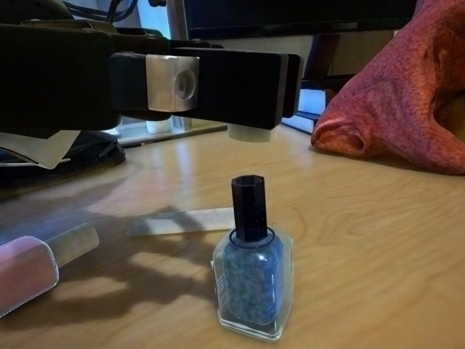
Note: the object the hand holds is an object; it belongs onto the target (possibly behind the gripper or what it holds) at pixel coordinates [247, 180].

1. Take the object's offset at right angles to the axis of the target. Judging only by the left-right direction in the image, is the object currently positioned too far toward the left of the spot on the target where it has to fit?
No
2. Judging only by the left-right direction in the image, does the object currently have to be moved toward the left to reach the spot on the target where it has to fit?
Yes
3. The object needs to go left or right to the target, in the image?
Left
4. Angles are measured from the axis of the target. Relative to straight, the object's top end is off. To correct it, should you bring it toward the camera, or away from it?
away
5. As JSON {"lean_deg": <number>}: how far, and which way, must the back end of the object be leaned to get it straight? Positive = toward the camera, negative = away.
{"lean_deg": -4}
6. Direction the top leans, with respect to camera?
Toward the camera.
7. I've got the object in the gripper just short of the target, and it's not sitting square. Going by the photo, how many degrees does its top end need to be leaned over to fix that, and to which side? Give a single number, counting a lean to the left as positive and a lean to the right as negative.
9°
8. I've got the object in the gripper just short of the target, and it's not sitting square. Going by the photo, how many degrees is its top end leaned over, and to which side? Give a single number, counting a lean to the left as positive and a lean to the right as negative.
-9°
